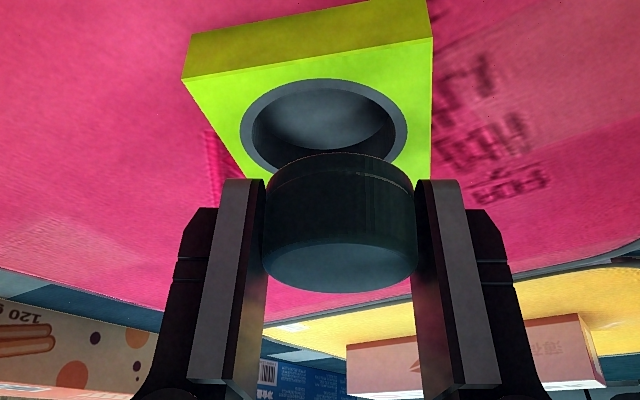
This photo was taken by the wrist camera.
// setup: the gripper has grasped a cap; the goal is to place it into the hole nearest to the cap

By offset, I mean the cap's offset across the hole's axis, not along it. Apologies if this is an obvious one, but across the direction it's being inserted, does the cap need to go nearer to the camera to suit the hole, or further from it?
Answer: further
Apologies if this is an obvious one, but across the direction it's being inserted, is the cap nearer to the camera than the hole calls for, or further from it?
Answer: nearer
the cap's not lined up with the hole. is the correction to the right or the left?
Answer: to the left
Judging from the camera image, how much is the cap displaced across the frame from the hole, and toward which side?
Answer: 3.5 mm toward the right
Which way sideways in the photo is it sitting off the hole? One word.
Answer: right
